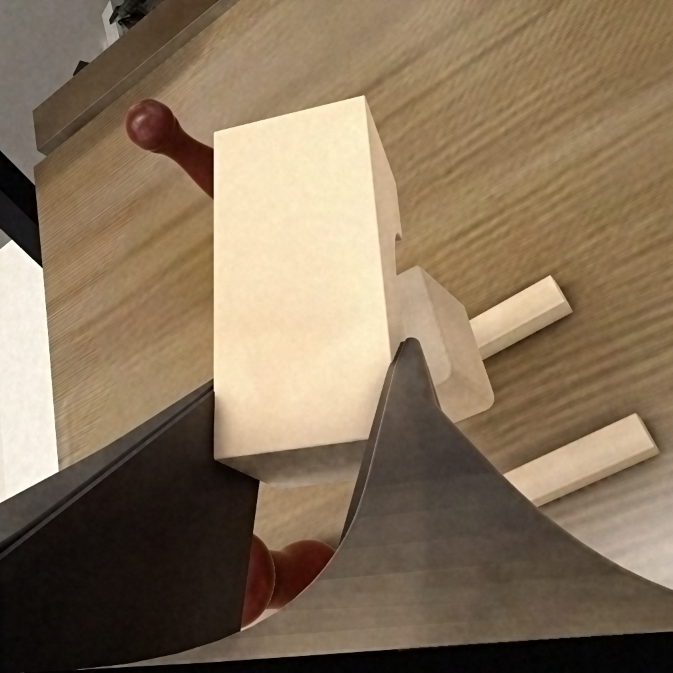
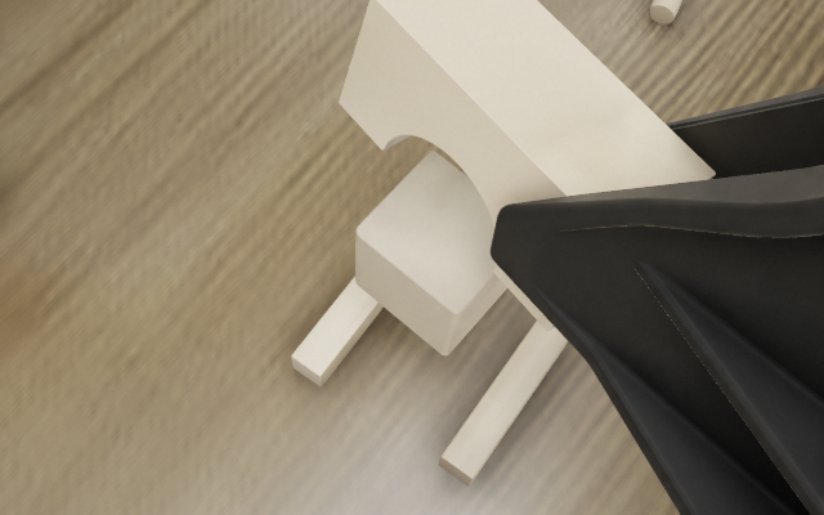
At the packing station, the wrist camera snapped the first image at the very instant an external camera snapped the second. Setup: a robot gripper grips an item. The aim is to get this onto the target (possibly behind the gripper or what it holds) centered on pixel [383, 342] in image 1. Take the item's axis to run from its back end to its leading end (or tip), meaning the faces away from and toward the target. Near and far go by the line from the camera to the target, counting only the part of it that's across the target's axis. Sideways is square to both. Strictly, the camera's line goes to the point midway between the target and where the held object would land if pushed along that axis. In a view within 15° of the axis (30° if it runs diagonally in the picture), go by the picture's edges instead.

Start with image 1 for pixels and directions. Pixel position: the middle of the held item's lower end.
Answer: (340, 327)

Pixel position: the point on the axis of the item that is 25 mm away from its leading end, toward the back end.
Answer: (301, 273)

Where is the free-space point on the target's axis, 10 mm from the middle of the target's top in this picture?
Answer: (363, 329)

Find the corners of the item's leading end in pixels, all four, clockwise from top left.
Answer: (268, 210), (396, 183), (429, 471), (278, 489)

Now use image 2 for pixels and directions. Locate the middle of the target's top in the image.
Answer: (444, 229)

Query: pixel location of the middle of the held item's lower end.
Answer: (489, 182)

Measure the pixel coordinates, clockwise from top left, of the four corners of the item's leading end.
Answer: (337, 102), (441, 54), (643, 262), (547, 332)

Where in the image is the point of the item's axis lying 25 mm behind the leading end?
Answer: (535, 98)

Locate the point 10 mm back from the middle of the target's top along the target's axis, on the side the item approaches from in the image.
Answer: (448, 208)

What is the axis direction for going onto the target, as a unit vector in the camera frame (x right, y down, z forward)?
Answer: [-0.06, 0.40, 0.91]

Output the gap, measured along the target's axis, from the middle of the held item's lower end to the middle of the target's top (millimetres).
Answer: 26.8 mm

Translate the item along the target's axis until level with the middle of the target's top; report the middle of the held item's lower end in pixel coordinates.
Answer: (474, 239)

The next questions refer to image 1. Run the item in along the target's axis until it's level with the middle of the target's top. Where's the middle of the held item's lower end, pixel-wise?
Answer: (399, 362)

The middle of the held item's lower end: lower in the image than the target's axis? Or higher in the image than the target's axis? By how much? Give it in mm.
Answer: Lower, 2.1 mm

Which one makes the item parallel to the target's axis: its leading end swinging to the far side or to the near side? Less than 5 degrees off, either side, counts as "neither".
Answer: Near side

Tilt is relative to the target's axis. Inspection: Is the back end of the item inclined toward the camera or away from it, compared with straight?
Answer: The back end is inclined 12° toward the camera.

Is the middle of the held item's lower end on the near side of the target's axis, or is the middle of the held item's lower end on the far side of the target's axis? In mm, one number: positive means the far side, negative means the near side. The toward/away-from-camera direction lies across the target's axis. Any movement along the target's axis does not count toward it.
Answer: -6.7

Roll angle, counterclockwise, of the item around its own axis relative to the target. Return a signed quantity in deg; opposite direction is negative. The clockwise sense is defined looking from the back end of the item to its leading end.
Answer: -10

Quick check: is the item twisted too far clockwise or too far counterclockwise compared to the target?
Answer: clockwise

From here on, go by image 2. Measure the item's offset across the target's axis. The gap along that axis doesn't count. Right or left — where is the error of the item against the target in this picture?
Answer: Right

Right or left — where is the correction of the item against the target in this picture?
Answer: Left
